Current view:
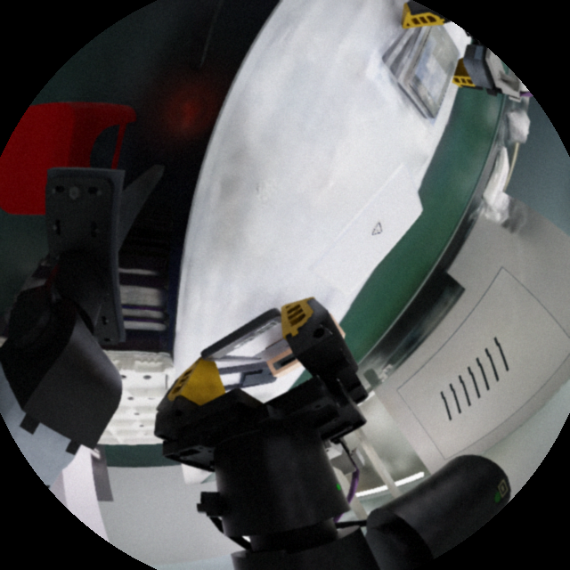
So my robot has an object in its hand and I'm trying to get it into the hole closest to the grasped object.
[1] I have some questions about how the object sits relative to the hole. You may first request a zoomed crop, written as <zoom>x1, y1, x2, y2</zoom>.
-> <zoom>240, 240, 400, 400</zoom>
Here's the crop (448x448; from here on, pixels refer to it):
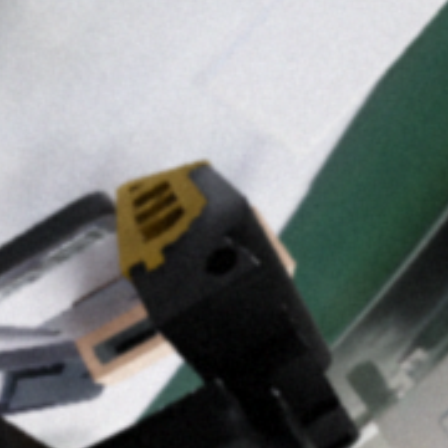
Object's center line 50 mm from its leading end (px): (104, 296)
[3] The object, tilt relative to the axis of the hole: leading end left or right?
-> Right
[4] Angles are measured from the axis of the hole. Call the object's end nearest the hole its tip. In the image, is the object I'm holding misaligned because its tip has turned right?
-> Yes
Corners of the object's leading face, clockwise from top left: (72, 327), (185, 261), (192, 273), (78, 339)
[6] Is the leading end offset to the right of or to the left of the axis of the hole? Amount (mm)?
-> Left, 20.9 mm
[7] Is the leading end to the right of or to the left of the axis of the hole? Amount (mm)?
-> Left, 20.9 mm
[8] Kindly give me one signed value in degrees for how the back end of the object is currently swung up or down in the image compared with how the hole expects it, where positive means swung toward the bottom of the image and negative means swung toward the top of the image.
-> +8°
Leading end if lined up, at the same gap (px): (171, 311)
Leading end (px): (131, 301)
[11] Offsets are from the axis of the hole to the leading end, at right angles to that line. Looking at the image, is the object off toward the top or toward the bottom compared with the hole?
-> It's off toward the top of the image.
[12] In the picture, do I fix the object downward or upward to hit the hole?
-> Fix it downward in the picture.
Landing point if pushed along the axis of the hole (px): (133, 303)
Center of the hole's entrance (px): (173, 313)
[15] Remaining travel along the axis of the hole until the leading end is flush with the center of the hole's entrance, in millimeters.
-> Can't tell exactly from nearly end-on: about 0 to 32 mm. A look from the side would settle it.
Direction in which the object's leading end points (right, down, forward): [0.25, 0.33, 0.91]
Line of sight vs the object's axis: 14°
